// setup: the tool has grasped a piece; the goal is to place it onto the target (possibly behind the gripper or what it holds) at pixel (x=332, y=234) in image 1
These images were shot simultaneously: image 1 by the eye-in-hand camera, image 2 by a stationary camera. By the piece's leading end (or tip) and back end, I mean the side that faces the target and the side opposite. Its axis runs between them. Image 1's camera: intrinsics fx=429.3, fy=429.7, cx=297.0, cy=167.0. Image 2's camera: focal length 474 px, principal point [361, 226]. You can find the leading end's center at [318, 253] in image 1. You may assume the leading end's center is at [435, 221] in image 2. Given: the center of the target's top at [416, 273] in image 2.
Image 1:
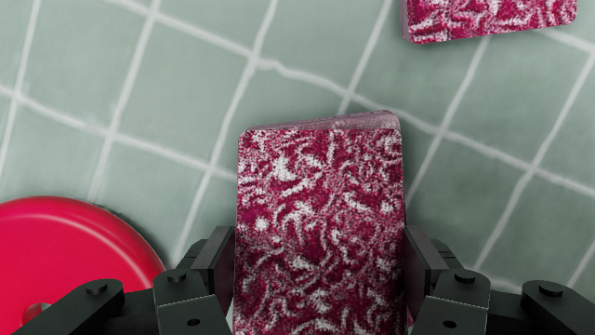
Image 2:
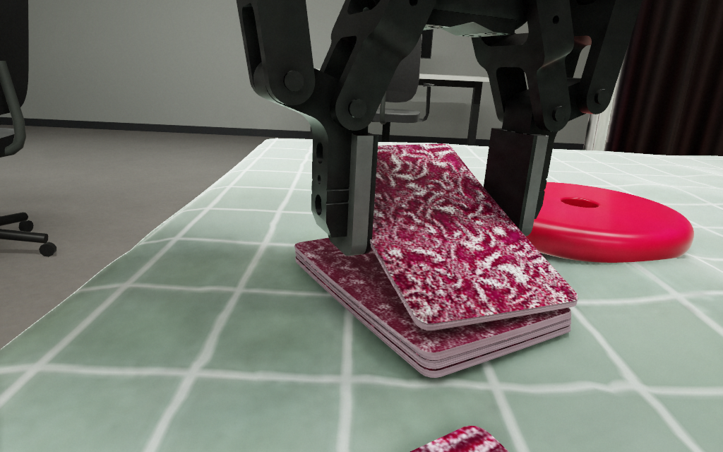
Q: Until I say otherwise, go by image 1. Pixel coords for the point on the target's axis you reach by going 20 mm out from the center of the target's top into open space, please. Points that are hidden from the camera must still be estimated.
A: [335, 255]
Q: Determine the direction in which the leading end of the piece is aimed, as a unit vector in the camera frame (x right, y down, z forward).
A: [0.05, 0.18, 0.98]
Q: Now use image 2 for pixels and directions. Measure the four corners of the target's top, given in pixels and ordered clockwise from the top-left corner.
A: [290, 243], [410, 225], [578, 311], [427, 361]
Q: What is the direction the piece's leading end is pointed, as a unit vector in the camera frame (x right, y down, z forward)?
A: [-0.22, 0.76, 0.61]
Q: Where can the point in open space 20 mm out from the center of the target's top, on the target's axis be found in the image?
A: [420, 219]
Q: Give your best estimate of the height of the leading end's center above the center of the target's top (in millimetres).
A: 18.6
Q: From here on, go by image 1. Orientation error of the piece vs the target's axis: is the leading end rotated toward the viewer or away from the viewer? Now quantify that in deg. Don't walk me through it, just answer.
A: 22° away
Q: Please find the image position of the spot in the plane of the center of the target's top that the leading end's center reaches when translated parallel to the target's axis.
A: [316, 234]
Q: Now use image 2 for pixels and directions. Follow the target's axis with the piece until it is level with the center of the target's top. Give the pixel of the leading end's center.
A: [430, 270]
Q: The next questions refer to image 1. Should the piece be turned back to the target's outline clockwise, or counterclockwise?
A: counterclockwise
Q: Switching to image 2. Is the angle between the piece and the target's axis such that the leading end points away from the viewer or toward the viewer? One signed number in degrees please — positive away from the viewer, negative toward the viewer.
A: +18
